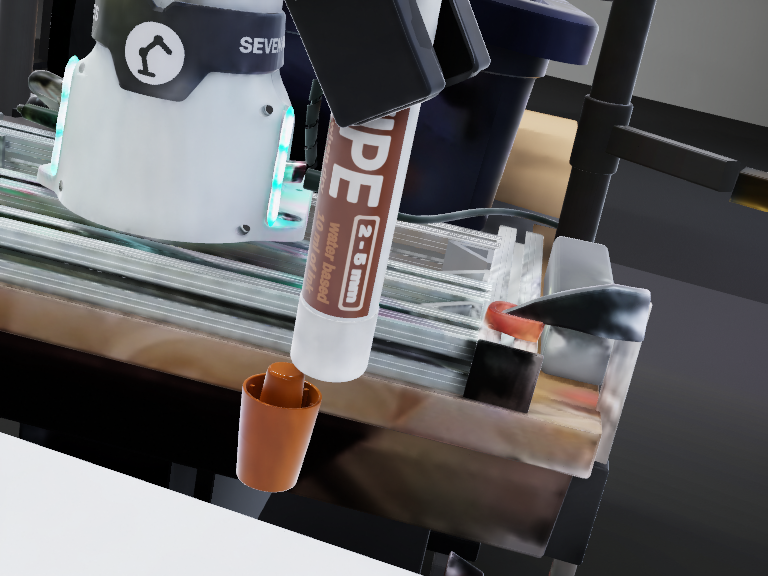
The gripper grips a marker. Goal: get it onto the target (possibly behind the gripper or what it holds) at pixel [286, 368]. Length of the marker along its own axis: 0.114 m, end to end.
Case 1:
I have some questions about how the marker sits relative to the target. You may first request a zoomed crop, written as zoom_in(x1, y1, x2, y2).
zoom_in(190, 230, 390, 430)
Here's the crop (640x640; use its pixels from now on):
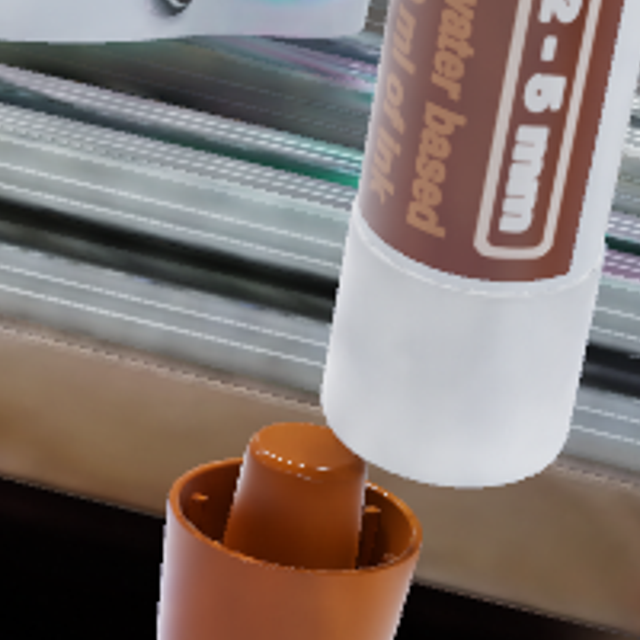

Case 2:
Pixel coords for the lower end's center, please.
(444, 415)

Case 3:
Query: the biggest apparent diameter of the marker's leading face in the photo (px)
249 px

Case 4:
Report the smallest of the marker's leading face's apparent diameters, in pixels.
140 px

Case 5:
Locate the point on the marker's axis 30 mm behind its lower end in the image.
(512, 52)

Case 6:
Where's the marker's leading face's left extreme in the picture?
(321, 393)

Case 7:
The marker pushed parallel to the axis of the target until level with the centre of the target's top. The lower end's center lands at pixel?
(433, 469)

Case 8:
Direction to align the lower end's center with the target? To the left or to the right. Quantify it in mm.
left, 9.1 mm

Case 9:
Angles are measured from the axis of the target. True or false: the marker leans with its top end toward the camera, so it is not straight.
True

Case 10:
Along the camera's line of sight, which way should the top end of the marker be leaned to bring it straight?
Away from the camera
